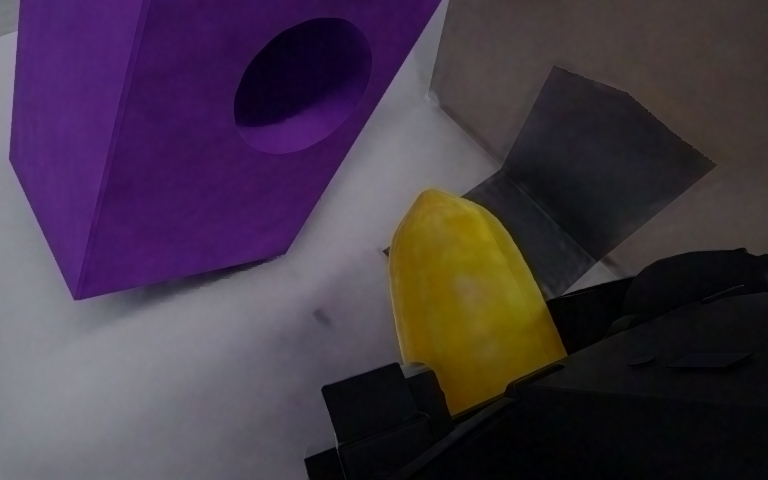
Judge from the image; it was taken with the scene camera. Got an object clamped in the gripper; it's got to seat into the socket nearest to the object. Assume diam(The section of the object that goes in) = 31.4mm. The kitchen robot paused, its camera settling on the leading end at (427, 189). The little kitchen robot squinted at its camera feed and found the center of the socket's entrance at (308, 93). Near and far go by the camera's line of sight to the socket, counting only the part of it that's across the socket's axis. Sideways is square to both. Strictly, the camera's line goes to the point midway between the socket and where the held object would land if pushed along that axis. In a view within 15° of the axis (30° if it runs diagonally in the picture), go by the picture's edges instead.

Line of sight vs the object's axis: 77.5°
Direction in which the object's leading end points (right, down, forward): [-0.29, -0.95, 0.14]
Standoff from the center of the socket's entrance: 31 mm
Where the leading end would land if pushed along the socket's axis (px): (346, 99)

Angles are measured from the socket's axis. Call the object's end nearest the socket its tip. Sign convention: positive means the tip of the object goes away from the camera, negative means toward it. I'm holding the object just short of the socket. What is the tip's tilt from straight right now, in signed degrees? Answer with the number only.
-7.7

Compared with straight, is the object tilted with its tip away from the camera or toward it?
It's tilted with its tip toward the camera.

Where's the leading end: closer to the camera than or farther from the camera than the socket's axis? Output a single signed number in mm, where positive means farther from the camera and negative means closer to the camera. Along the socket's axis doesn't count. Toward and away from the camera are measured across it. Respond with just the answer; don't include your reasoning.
11

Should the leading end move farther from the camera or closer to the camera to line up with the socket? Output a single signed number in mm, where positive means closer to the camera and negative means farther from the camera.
11

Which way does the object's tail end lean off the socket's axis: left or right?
Left

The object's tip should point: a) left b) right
a
